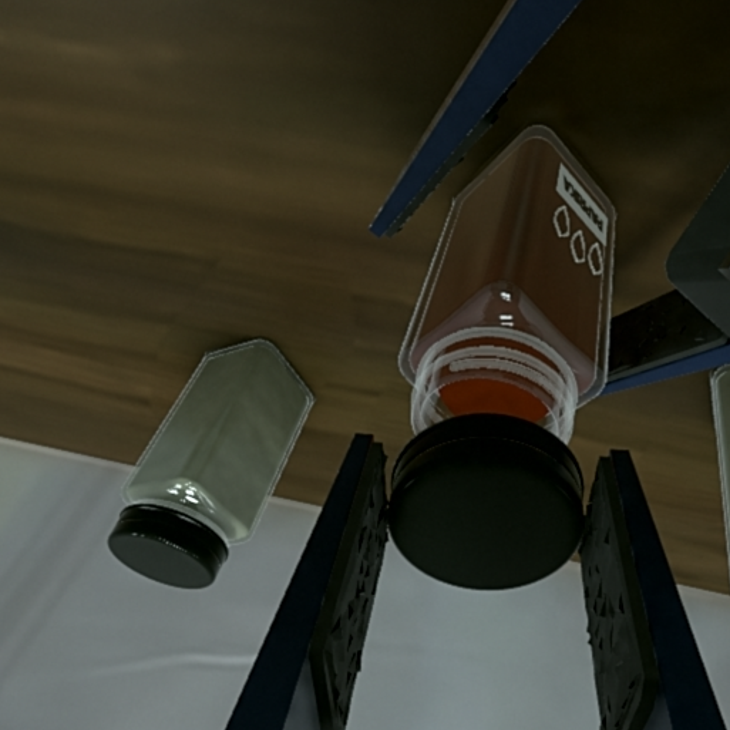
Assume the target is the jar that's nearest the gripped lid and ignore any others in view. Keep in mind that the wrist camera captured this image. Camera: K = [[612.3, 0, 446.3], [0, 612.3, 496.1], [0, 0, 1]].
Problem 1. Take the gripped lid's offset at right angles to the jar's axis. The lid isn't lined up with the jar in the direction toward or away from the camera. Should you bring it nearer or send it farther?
Nearer

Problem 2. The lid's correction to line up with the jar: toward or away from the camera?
Toward

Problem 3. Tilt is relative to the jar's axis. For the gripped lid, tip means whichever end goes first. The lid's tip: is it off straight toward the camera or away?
Away, by 11°.

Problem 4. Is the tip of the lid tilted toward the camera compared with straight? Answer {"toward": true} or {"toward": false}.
{"toward": false}

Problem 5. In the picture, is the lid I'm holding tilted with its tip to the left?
Yes

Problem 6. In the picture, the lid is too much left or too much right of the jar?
Too much right

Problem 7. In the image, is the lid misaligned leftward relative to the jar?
No
